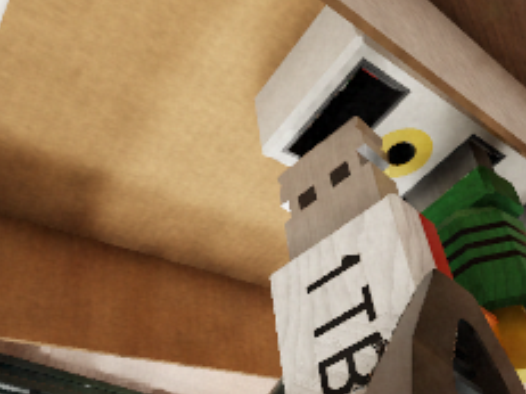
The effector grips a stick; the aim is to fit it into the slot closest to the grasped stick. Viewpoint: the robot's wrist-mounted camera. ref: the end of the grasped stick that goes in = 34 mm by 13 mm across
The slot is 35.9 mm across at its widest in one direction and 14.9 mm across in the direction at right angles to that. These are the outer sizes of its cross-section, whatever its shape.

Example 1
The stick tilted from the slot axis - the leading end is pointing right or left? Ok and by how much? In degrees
0°

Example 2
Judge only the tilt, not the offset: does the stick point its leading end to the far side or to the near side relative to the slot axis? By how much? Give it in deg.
Far side, 1°

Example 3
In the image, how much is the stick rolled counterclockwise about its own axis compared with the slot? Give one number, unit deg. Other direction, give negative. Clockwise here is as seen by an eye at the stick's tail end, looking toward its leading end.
-10

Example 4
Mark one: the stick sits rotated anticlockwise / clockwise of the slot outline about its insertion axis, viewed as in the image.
clockwise

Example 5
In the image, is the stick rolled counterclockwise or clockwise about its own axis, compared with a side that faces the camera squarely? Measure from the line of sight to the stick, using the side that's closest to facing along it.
Counterclockwise

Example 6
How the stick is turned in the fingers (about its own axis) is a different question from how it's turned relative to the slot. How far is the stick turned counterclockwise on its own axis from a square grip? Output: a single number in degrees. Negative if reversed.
-10

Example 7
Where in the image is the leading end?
[327, 154]

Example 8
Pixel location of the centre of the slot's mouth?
[344, 122]

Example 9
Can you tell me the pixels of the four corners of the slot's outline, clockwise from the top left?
[363, 65], [404, 92], [329, 169], [288, 149]

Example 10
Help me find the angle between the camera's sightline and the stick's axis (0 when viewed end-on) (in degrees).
44°

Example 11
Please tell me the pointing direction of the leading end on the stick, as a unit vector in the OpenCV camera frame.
[-0.19, -0.83, 0.52]

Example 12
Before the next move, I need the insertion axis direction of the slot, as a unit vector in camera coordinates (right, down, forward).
[-0.20, -0.83, 0.52]

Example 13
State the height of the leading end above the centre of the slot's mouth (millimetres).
12.3 mm

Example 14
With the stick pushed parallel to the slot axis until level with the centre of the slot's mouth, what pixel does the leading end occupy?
[321, 128]

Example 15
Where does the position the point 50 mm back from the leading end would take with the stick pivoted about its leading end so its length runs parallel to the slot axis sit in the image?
[358, 283]

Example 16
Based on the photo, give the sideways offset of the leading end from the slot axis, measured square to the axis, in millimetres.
8.0 mm
